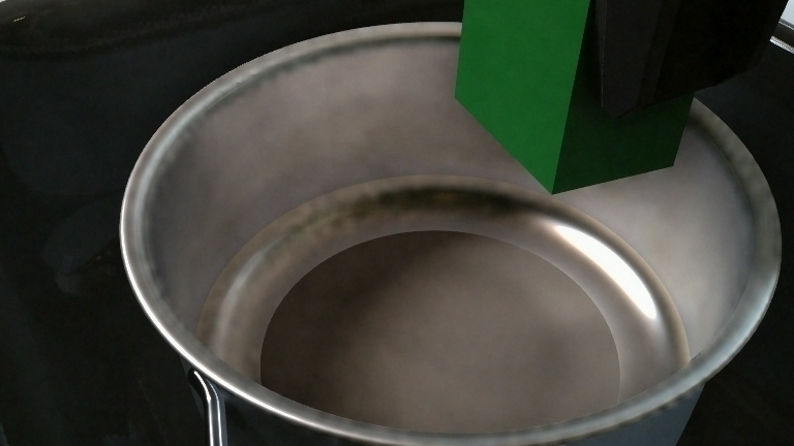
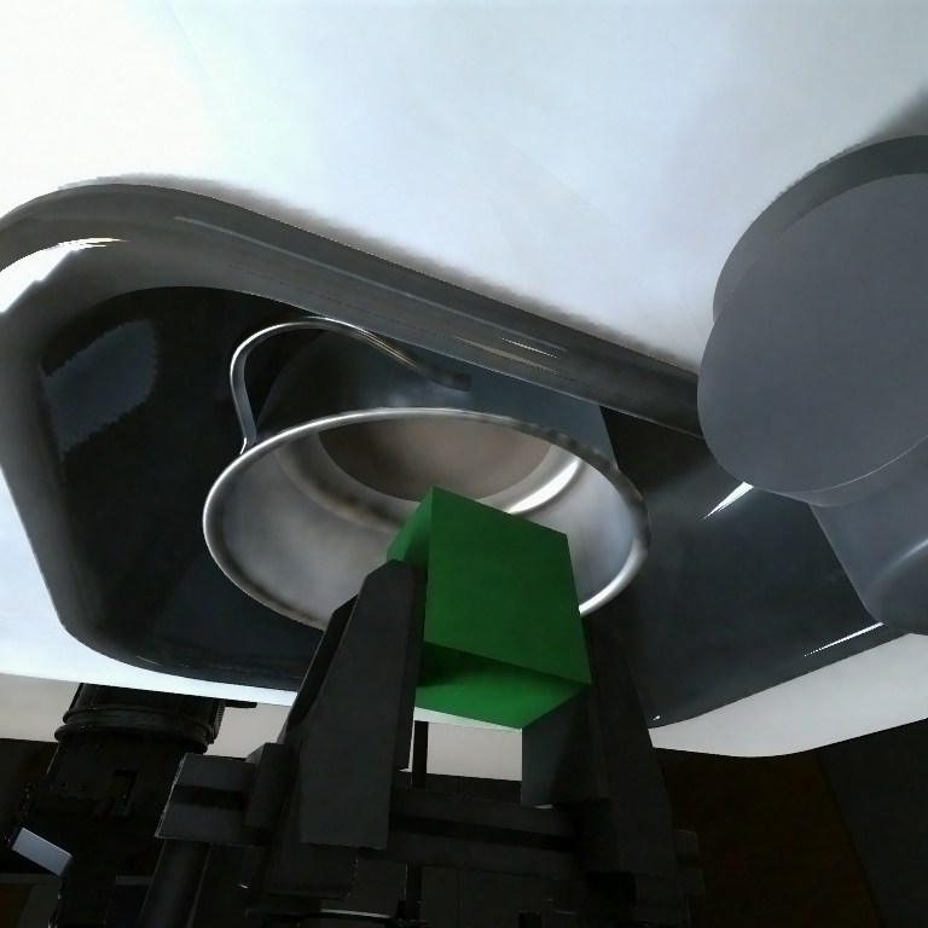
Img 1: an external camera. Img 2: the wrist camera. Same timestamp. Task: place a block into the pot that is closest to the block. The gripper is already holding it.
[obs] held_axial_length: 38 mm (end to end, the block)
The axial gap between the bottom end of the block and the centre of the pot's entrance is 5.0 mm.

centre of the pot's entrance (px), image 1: (445, 176)
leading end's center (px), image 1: (558, 130)
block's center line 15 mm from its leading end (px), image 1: (571, 60)
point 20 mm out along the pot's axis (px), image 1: (449, 87)
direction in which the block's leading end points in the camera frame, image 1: [-0.05, 0.80, 0.60]
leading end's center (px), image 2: (475, 541)
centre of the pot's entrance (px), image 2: (429, 563)
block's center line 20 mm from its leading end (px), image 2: (476, 613)
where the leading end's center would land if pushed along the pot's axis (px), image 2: (475, 525)
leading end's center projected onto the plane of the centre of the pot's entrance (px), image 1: (555, 150)
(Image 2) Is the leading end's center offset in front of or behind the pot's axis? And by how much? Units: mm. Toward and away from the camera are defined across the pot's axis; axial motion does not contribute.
20 mm in front
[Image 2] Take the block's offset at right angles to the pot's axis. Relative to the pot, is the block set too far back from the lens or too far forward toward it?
Too far forward toward the lens, 20 mm.
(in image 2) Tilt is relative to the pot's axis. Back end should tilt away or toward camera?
away
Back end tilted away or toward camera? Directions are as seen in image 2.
toward
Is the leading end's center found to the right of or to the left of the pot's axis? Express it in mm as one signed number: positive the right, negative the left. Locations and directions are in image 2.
12
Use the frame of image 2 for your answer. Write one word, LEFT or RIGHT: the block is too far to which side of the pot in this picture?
RIGHT
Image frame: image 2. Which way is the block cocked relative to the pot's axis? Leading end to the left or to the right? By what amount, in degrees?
0 degrees
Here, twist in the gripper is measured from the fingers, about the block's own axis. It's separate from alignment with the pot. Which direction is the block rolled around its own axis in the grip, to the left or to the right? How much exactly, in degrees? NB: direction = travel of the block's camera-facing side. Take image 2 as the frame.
0 degrees
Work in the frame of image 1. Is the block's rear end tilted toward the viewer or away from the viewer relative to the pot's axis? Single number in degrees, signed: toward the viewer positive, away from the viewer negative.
-5
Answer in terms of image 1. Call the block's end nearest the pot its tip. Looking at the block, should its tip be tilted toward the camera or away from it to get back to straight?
away
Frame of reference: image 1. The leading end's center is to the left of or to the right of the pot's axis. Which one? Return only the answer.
right
